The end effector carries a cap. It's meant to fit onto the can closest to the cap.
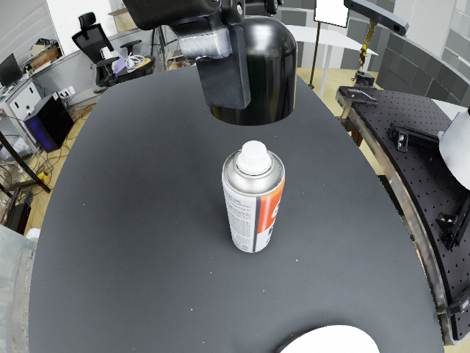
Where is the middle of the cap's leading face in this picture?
[251, 101]
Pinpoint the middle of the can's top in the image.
[254, 148]
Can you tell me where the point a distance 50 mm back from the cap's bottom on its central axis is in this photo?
[247, 21]
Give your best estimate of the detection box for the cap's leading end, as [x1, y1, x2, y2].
[209, 84, 294, 126]
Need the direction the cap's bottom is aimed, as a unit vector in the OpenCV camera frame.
[0.08, 0.65, 0.76]
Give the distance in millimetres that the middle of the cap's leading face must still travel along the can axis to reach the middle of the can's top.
35.3 mm
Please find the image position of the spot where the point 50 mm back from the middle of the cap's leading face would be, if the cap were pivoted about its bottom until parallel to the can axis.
[250, 21]
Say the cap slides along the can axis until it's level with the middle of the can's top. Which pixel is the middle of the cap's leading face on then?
[251, 143]
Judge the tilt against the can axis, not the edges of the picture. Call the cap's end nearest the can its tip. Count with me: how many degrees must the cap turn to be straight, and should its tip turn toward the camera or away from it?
3 degrees, away from the camera.
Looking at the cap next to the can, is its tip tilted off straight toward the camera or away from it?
Its tip is tilted off toward the camera.
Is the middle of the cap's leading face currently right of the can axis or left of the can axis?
Left
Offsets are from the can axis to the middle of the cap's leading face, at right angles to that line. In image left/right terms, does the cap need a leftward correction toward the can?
No
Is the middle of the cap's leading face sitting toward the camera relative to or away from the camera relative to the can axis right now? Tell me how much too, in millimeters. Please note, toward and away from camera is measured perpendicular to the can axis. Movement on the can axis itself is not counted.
Away, 5.1 mm
